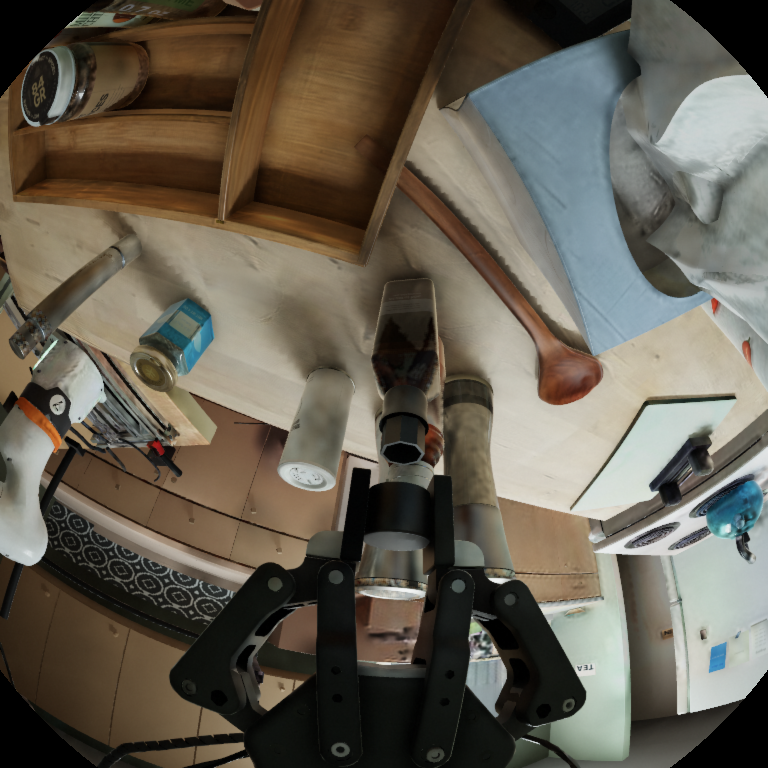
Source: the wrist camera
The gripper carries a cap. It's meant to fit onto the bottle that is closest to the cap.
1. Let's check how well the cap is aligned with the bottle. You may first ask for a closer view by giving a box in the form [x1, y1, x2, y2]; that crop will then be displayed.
[260, 360, 470, 570]
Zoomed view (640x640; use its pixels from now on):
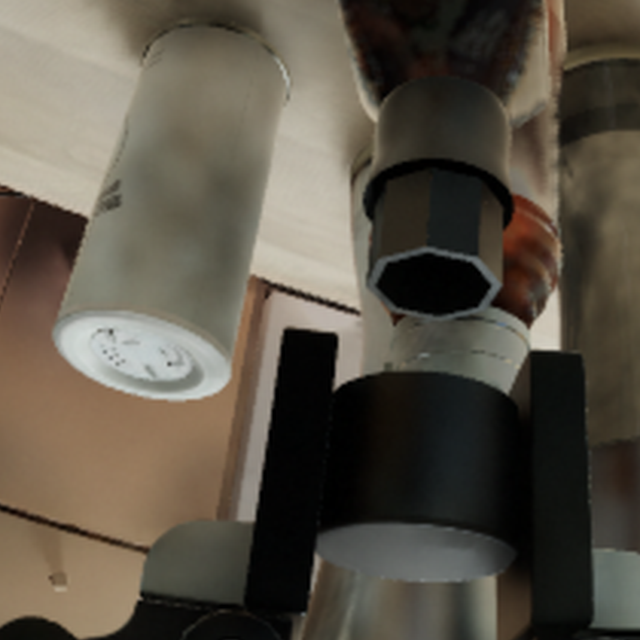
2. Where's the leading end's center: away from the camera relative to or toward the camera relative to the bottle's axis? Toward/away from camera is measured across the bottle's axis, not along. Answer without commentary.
Toward
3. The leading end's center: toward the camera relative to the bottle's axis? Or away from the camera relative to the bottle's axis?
Toward
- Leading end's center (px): (423, 413)
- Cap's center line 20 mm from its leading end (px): (413, 554)
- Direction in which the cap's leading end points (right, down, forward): [0.09, -0.72, 0.69]
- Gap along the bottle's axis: 28.5 mm
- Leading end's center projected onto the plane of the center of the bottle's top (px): (435, 243)
